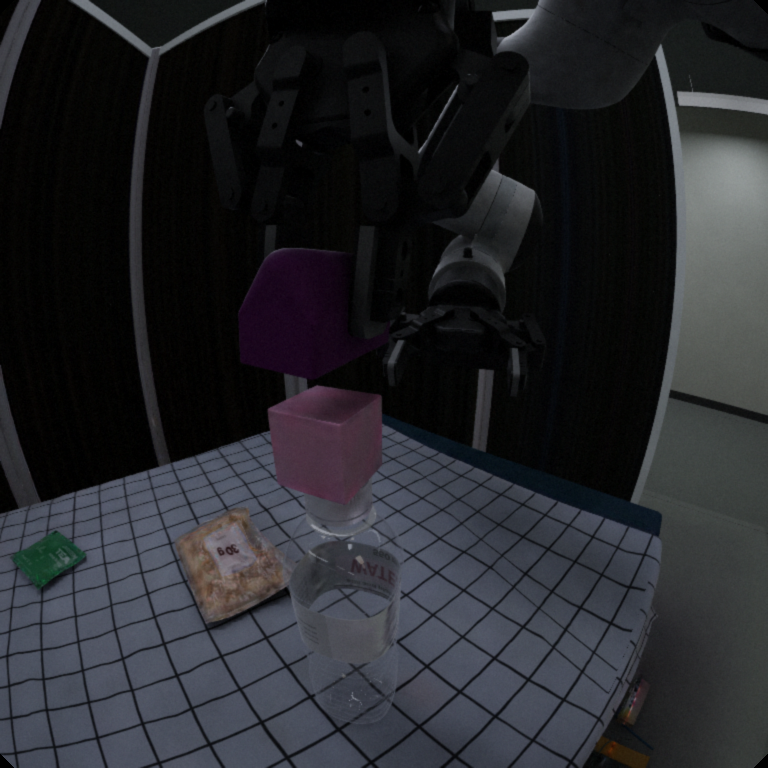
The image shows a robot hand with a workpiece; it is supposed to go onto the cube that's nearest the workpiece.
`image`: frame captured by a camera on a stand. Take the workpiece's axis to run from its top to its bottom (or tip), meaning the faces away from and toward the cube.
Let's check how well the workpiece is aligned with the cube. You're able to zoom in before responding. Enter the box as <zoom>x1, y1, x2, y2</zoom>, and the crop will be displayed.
<zoom>210, 200, 480, 470</zoom>
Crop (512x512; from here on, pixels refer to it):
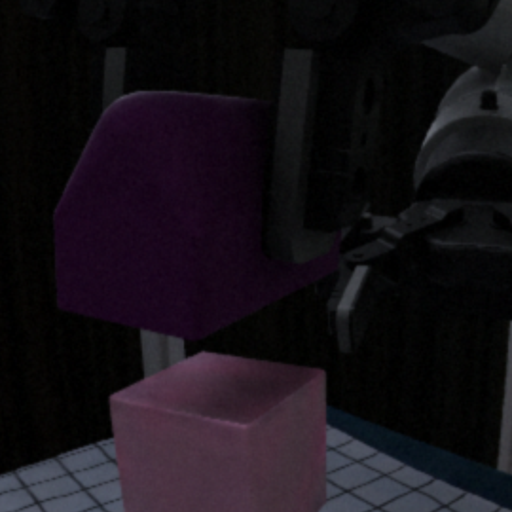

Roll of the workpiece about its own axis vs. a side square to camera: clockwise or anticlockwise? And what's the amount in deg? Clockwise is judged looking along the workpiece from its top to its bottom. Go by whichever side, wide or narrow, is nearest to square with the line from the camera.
30° clockwise

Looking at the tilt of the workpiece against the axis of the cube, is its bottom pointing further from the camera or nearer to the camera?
Further

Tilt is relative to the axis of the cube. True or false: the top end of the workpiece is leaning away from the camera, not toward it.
False

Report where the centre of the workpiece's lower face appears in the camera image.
[213, 285]

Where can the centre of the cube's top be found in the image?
[220, 381]

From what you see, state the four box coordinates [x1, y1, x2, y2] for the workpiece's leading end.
[52, 249, 340, 344]

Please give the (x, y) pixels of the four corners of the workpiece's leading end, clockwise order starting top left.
[52, 308], [224, 249], [340, 269], [196, 344]

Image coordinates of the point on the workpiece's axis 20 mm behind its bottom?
[218, 187]

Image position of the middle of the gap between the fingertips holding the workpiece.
[218, 207]

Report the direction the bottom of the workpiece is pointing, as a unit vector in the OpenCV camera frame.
[-0.09, 0.94, 0.34]

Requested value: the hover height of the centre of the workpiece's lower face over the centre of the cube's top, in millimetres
21

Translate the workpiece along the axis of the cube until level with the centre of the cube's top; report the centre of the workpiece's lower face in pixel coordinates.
[217, 381]

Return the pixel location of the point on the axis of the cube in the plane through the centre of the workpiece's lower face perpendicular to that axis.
[216, 285]

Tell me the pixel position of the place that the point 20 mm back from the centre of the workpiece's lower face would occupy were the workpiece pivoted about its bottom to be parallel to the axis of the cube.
[211, 187]
